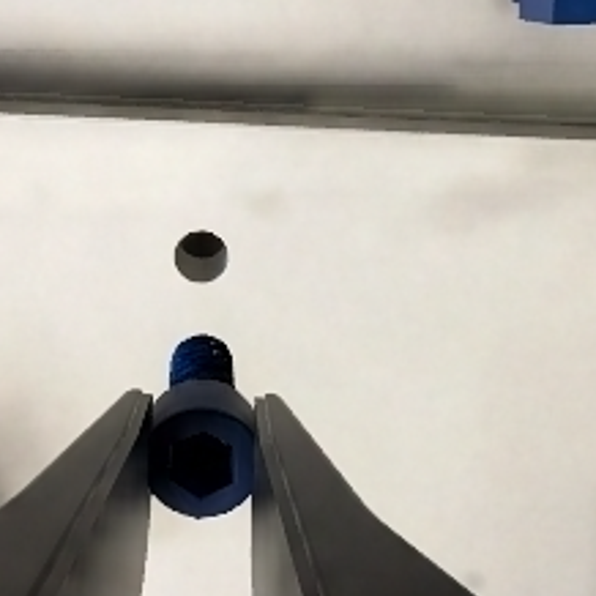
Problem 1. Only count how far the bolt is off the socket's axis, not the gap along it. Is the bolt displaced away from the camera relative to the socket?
Yes
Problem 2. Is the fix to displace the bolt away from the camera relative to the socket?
No
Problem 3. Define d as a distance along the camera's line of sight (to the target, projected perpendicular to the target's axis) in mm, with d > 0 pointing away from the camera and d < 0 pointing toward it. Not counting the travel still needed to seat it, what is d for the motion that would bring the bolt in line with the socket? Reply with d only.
-4.4
